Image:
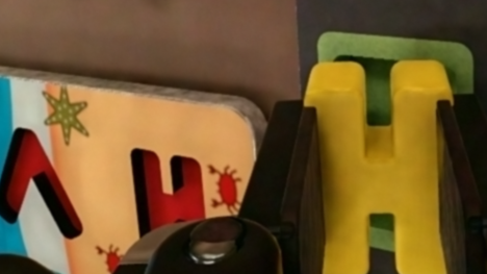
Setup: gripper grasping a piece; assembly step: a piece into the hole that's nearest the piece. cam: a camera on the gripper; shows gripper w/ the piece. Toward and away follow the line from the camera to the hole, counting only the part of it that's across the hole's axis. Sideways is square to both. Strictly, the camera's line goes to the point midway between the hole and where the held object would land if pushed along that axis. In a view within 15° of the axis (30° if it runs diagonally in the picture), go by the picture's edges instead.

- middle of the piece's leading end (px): [379, 149]
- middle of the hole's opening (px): [394, 148]
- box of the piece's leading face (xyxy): [310, 58, 445, 235]
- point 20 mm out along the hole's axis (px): [347, 201]
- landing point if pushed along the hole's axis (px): [392, 136]
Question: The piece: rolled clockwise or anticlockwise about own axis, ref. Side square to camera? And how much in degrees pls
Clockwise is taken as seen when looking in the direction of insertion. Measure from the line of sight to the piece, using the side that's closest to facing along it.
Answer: 0°
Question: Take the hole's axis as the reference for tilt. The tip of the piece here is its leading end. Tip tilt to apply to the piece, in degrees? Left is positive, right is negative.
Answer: -18°
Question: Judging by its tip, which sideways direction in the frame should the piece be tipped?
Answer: Right
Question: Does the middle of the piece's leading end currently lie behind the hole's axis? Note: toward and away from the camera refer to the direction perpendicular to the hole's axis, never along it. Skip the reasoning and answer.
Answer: no
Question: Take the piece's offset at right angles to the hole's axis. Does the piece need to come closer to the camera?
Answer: No.
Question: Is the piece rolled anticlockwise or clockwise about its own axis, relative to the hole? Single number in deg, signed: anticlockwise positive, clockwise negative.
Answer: -1
